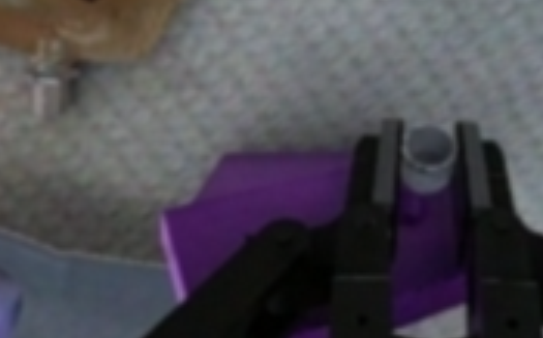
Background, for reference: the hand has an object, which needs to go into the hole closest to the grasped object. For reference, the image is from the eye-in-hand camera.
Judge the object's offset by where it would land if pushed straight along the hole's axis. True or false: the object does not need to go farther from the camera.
False
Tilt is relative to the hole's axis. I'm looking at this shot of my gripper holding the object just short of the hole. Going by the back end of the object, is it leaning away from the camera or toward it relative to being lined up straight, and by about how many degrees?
Toward the camera, 23°
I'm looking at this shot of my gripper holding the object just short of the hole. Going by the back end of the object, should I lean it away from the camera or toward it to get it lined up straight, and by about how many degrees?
Away from the camera, 23°
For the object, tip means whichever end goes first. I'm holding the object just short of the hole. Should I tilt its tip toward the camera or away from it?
Toward the camera.
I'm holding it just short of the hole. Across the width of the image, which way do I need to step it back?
To the left.
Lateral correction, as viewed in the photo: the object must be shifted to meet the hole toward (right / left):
Left
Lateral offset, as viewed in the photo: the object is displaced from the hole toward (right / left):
Right
